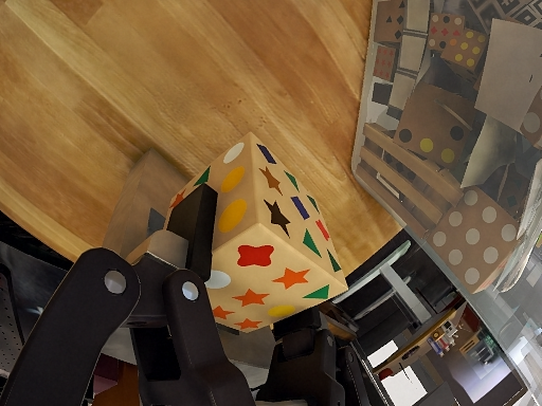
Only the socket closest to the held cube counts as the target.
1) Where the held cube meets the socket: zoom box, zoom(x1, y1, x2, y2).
zoom(60, 106, 360, 406)
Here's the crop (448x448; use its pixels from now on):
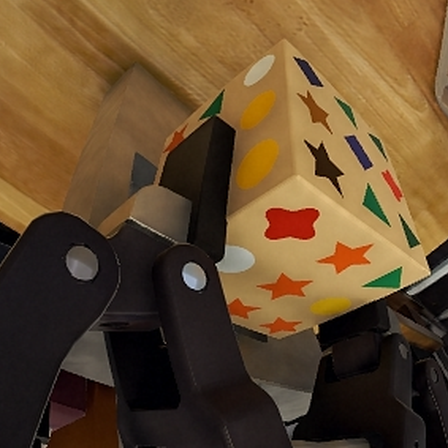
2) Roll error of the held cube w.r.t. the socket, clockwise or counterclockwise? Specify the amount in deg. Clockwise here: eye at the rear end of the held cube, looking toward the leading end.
1 deg clockwise
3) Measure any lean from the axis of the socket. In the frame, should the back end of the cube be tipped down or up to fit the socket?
up
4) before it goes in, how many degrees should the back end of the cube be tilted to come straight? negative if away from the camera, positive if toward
-14°
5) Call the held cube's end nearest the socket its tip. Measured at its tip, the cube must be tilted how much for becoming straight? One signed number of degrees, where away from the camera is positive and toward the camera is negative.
-14°
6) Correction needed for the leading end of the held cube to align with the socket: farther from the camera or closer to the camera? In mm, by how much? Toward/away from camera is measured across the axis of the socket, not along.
4.3 mm farther
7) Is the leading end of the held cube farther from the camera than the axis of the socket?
no
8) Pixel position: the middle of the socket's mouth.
(196, 247)
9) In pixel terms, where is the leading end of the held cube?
(216, 241)
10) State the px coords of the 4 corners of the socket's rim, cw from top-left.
(135, 150), (240, 228), (269, 344), (119, 279)
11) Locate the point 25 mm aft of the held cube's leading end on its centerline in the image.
(270, 208)
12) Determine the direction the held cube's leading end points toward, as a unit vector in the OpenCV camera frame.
[-0.78, 0.53, 0.34]
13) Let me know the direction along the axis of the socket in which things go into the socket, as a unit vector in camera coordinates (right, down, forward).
[-0.78, 0.62, 0.11]
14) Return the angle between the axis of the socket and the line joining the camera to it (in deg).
60
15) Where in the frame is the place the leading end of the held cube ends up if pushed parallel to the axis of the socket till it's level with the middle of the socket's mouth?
(196, 256)
